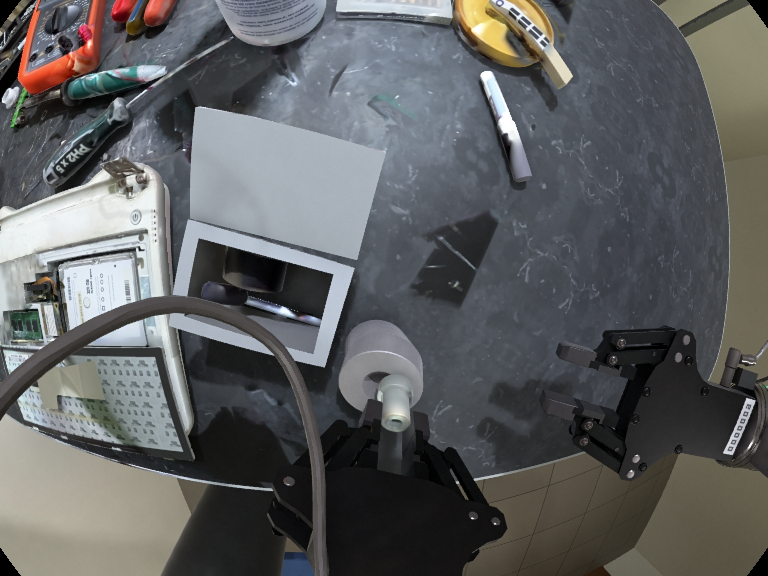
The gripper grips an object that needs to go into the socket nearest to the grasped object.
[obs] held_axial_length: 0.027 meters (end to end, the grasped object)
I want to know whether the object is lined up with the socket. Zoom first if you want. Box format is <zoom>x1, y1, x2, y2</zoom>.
<zoom>330, 340, 450, 460</zoom>
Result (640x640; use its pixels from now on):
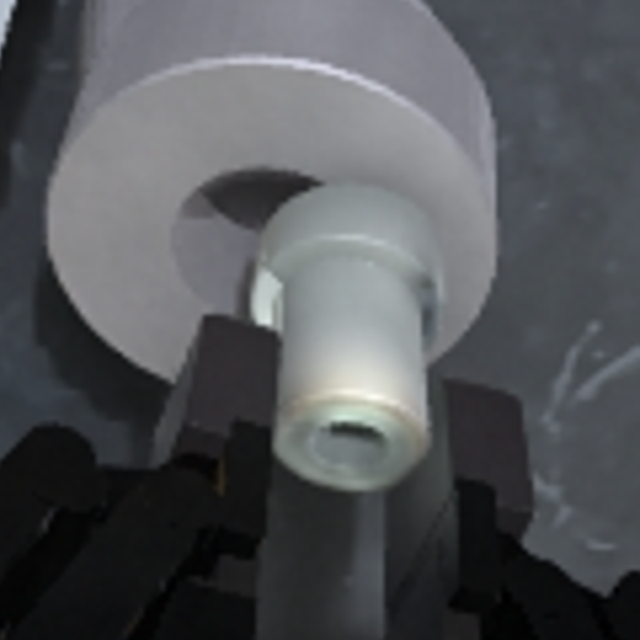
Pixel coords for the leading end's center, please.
(352, 255)
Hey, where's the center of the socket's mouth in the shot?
(268, 249)
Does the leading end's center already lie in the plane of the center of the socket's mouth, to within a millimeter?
Yes
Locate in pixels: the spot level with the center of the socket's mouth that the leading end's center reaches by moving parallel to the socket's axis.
(352, 253)
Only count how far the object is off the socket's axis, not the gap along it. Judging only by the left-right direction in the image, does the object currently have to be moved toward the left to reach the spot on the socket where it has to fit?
Yes
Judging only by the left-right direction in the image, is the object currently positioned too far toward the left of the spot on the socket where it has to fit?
No
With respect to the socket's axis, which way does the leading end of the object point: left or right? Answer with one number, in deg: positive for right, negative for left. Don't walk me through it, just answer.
0.7
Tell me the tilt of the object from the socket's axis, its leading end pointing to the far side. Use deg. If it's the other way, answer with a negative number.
-1.0
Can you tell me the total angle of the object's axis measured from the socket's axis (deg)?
1.2
